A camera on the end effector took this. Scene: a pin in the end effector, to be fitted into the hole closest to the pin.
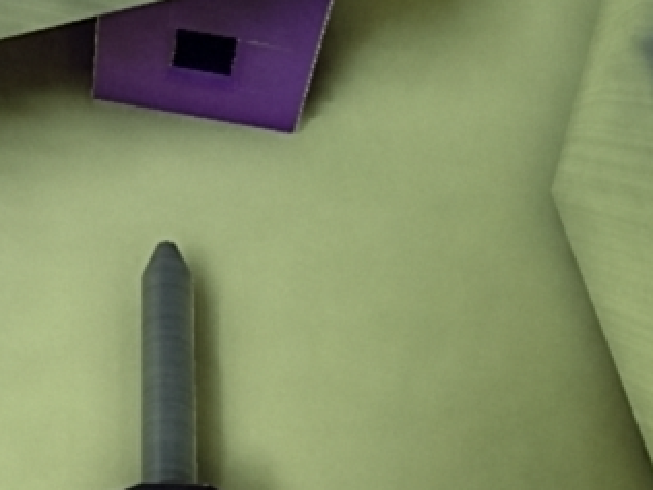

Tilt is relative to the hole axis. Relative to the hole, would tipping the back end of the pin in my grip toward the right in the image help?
No

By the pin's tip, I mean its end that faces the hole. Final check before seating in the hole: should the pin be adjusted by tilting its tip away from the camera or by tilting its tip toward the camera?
It should be adjusted by tilting its tip 5.8° toward the camera.

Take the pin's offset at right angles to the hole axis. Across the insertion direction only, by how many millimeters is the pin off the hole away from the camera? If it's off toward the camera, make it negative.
+2.4 mm

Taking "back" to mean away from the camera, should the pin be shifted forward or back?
forward
